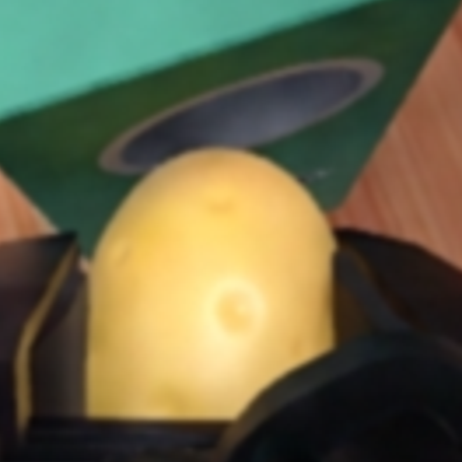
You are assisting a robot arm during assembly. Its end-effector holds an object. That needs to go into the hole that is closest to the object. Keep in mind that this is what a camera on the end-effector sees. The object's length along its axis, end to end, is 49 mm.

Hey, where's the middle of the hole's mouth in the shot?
(241, 120)
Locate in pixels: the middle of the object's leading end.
(224, 151)
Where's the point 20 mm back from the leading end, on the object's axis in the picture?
(214, 311)
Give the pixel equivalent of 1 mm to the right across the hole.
8.0
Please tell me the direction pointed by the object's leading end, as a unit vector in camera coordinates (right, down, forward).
[0.08, -0.97, 0.24]
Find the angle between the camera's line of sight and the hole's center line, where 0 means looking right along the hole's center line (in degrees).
77.1°
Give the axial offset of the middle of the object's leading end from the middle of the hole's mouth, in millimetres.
3.0 mm
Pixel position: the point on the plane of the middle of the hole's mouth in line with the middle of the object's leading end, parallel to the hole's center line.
(217, 129)
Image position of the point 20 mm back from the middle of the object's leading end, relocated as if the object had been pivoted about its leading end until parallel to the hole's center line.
(277, 304)
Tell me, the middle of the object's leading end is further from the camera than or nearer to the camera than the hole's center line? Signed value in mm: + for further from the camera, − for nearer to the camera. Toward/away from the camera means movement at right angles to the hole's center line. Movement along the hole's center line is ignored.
0.3
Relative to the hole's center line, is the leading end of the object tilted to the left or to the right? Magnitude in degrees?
right, 21.6°
